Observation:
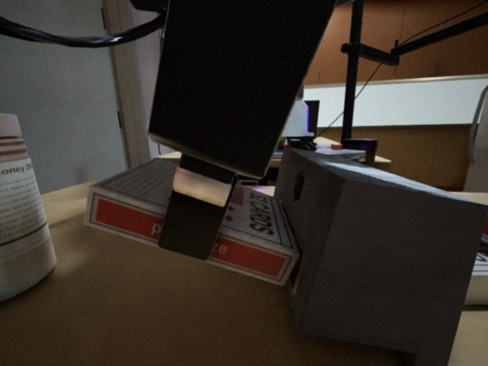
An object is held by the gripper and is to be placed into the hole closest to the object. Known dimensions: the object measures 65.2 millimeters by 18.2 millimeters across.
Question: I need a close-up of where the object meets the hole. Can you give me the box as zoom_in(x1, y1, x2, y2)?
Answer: zoom_in(70, 106, 330, 366)
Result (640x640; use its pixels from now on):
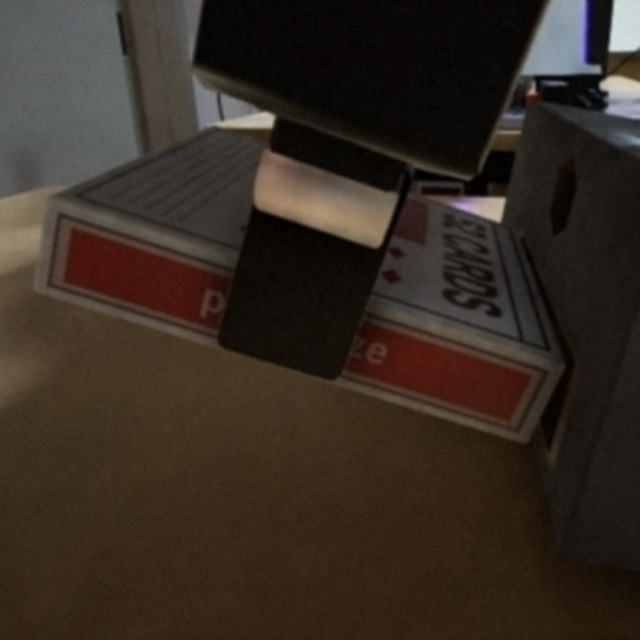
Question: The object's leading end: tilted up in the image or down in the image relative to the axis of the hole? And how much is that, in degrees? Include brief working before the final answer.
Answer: Leading end at [521, 312]
50 mm back along its center line: [316, 244]
If it were straight, that would be at [311, 273]
The difference has a component of 29.2 px up in the image
At about 4.4 px/mm, that's 29.2 / 4.4 = 6.6 mm
Its tail end leans asin(6.6 / 50) = 8° that way, so its leading end points down in the image
=> Down, 8°
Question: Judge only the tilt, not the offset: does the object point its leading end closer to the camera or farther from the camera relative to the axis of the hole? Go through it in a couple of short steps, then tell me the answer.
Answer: If it were straight, the object would be seen about 78° from end-on
It's seen about 73° from end-on
Its tail end leans 78 - 73 = 5° closer to the camera, so its leading end points farther from the camera
=> Farther
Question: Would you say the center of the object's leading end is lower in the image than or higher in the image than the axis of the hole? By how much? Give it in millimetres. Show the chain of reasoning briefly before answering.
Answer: Leading end at [521, 312], hole at [532, 318]
Gap along the axis ≈ 2.3 mm
Pushed straight in, it lands at [530, 313]
Its miss has a component of 4.0 px up in the image
Scale that way ≈ 4.39 px/mm
Offset = 4.0 / 4.39 = 0.9 mm
=> Higher, 0.9 mm
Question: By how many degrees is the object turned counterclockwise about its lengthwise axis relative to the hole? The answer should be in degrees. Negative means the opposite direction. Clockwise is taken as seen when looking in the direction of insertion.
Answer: -3
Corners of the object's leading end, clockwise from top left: [517, 227], [568, 365], [527, 446], [494, 281]
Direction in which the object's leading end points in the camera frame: [0.94, 0.32, 0.07]
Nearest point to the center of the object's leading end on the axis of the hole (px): [522, 316]
